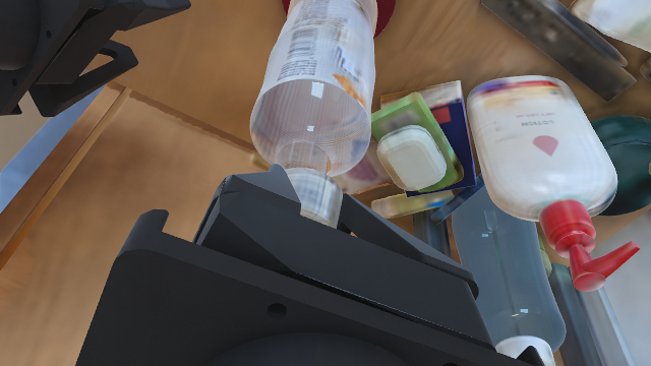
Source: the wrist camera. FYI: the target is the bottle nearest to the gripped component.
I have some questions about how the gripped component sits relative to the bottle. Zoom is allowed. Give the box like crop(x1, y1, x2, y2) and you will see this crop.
crop(240, 120, 370, 250)
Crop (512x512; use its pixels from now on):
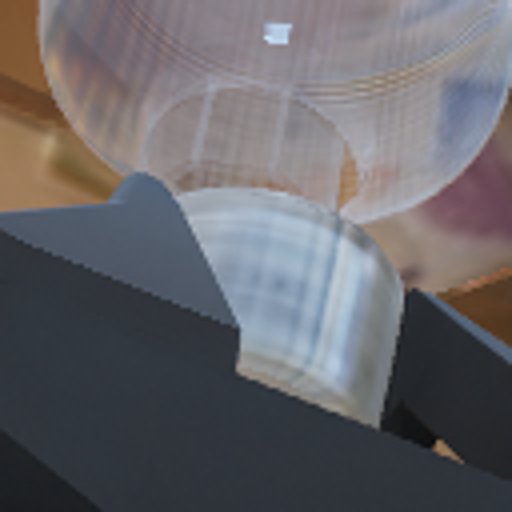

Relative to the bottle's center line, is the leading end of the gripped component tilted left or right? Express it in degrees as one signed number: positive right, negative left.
2

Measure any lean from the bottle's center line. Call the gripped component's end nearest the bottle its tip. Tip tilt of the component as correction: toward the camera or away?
As correction, the tip should be tilted 13° away from the camera.

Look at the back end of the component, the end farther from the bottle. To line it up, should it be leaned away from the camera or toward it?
Toward it

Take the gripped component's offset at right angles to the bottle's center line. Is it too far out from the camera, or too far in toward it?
Too far in toward the camera, 5.9 mm.

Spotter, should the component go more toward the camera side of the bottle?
No

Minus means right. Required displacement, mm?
4.4 mm

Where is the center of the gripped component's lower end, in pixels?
(266, 264)

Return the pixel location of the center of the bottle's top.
(228, 243)

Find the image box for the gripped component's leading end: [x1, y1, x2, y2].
[139, 182, 396, 337]

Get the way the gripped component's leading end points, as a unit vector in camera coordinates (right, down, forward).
[0.16, -0.80, 0.58]

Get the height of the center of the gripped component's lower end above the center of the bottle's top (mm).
8.7 mm

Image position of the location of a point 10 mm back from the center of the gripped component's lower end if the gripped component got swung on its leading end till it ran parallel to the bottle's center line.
(255, 330)

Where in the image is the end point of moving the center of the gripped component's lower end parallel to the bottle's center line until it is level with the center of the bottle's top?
(276, 210)

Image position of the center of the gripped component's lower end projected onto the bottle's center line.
(217, 297)
